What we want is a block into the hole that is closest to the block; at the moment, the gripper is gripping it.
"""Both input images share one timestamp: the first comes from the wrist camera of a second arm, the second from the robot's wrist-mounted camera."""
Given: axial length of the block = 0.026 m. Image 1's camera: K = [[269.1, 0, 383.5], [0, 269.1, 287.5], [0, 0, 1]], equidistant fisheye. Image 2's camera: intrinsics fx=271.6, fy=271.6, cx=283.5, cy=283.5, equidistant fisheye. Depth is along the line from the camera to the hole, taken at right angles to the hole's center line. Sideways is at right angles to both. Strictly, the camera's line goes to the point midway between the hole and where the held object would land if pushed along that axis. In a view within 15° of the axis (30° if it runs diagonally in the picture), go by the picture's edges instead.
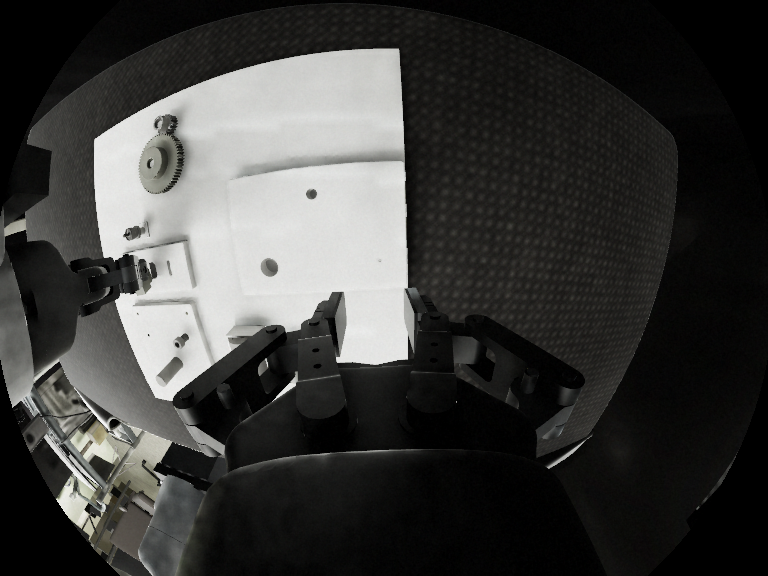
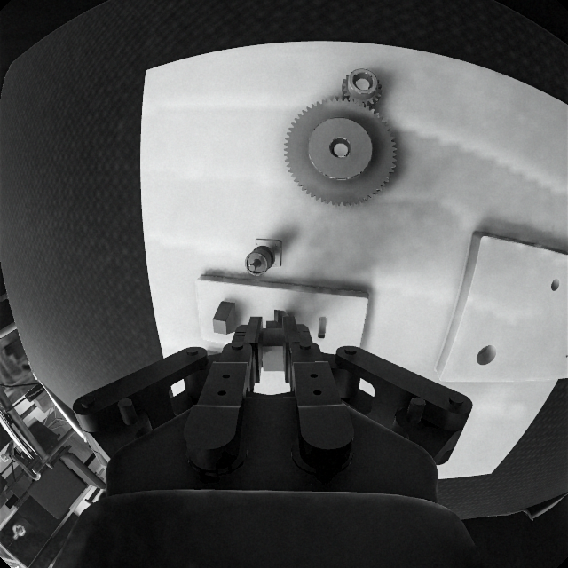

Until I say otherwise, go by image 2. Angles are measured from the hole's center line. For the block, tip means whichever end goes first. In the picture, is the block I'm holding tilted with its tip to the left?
Yes
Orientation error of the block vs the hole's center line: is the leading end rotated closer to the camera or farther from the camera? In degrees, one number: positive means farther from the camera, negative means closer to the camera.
-4
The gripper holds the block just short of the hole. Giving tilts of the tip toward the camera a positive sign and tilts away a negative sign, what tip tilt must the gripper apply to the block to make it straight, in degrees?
-4°
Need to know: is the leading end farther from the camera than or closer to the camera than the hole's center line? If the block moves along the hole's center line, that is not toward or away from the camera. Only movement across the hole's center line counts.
farther
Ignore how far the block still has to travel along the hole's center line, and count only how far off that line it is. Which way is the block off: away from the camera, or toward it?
away
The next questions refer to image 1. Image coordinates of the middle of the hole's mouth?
(153, 270)
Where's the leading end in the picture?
(148, 275)
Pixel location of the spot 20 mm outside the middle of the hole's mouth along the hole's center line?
(141, 276)
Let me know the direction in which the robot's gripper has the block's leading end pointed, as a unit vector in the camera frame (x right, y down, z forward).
[-0.29, -0.46, 0.84]
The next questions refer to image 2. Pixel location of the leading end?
(273, 330)
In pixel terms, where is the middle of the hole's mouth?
(281, 323)
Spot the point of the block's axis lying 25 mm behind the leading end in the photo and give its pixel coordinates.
(273, 358)
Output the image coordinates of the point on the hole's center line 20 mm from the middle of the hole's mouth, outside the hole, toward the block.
(274, 338)
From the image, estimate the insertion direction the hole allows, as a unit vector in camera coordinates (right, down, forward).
[0.21, -0.35, 0.92]
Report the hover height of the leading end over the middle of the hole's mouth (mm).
6 mm
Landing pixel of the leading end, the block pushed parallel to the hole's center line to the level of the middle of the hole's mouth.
(275, 326)
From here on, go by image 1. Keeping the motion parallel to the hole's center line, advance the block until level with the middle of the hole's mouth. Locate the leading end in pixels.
(151, 273)
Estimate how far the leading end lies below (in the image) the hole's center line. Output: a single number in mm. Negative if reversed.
2
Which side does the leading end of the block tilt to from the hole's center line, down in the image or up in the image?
up
